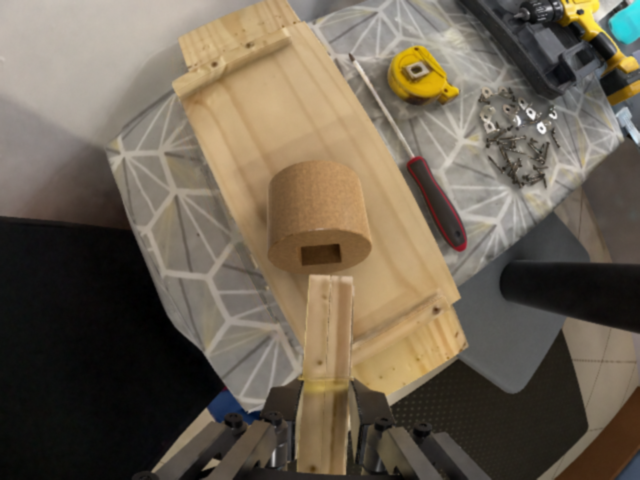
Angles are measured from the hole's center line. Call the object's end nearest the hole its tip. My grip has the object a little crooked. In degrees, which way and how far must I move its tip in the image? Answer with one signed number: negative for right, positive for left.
8°

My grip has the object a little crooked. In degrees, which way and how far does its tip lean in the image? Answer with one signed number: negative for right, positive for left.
-8°

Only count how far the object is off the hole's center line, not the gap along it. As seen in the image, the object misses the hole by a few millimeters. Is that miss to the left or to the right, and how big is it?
To the right, 5 mm

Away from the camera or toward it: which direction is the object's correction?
Away from the camera.
